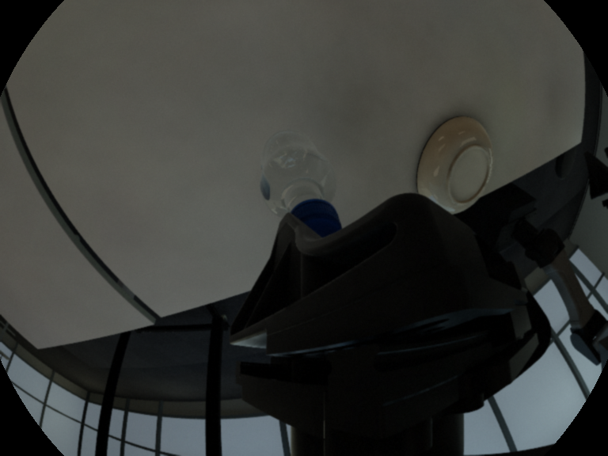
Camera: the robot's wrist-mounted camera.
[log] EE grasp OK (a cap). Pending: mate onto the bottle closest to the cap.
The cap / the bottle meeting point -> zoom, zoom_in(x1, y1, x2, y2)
zoom_in(270, 150, 370, 250)
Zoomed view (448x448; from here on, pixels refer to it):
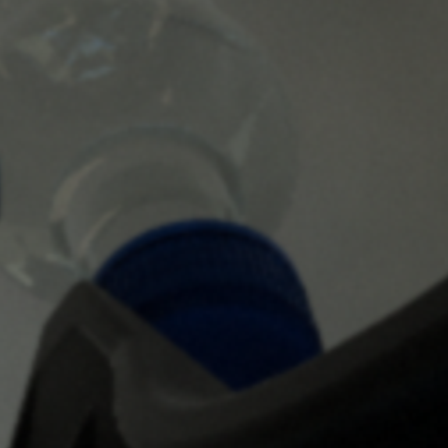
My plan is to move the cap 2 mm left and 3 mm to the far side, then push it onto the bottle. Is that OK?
No. That move goes the wrong way. Swing the cap's rear end 4° right and 4° to the near side, pivoting on its leading end. Shift the cap 2 mm left and 3 mm to the near side. Then slide it straight on.
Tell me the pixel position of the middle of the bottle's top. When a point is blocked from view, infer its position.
(165, 267)
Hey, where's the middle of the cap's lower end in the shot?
(193, 312)
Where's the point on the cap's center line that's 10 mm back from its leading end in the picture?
(203, 356)
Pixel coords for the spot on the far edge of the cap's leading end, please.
(220, 389)
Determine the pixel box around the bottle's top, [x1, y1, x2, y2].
[77, 187, 250, 341]
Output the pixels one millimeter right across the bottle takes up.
6.7
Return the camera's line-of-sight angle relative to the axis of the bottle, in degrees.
31
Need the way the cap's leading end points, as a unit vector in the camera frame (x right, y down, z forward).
[-0.11, -0.64, 0.76]
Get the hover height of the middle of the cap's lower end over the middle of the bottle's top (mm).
9
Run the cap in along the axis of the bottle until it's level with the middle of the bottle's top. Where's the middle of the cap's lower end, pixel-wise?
(181, 280)
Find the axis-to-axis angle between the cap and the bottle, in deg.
6
